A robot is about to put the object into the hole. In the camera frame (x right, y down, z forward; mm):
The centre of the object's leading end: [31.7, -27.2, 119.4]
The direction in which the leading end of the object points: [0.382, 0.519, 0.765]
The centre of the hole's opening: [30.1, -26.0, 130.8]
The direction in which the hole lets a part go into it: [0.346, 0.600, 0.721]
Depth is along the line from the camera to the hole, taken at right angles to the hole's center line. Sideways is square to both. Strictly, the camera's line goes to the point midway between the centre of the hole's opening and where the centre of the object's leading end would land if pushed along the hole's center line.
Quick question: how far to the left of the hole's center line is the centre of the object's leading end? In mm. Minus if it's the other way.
-5
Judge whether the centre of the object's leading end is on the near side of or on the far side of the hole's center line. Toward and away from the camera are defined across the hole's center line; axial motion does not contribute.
near side
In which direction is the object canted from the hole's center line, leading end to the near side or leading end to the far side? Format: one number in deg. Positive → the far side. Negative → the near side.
5.2
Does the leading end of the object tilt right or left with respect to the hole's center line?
right
